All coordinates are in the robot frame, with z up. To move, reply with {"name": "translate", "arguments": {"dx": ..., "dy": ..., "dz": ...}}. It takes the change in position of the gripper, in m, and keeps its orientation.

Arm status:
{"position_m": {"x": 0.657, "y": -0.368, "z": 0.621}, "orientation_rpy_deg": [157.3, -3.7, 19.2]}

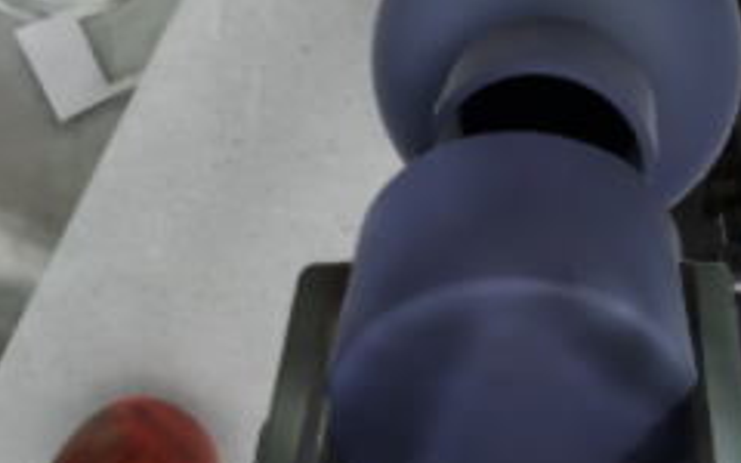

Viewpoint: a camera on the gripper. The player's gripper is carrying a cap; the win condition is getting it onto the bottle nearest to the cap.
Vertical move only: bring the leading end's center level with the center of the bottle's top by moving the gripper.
{"name": "translate", "arguments": {"dx": 0.000, "dy": 0.000, "dz": -0.025}}
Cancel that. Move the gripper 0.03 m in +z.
{"name": "translate", "arguments": {"dx": 0.000, "dy": 0.000, "dz": 0.030}}
